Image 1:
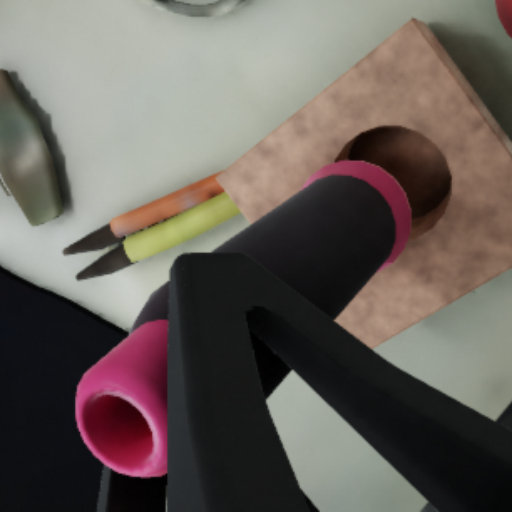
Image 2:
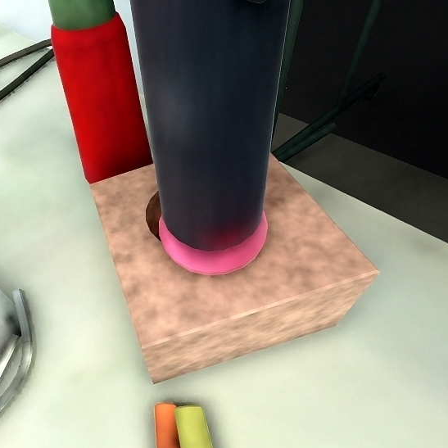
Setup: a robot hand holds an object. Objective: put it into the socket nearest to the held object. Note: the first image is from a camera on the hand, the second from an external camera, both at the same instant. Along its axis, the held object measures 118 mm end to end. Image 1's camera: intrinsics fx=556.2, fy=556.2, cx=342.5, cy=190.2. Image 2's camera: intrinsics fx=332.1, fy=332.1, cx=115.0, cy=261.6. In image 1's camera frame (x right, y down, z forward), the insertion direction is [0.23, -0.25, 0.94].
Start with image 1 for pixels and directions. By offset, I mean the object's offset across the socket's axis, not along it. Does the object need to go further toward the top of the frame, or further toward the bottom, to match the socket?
Further toward the top

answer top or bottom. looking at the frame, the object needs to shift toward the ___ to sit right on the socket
top

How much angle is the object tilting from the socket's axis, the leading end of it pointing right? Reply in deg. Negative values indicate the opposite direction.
6

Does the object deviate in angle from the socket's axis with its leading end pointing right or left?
Right

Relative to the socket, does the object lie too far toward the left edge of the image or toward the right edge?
It lies too far toward the left edge.

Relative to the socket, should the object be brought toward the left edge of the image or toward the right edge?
It should be brought toward the right edge.
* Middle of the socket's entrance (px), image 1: x=389, y=186
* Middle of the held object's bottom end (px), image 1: x=354, y=216
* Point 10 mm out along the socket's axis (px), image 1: x=384, y=193
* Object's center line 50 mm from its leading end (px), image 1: x=293, y=271
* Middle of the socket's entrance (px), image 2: x=192, y=211
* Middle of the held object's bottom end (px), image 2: x=210, y=229
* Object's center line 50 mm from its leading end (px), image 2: x=213, y=124
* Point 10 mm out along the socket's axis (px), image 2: x=192, y=194
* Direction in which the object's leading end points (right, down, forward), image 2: [0.23, 0.47, 0.85]
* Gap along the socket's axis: 4 mm
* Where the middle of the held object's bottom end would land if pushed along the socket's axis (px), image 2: x=210, y=236
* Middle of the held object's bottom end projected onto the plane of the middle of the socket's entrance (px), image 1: x=356, y=213

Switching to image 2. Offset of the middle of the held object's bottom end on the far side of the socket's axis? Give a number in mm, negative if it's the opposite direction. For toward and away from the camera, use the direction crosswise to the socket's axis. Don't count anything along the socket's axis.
-13

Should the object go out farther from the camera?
Yes

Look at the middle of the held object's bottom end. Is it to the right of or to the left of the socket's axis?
Right
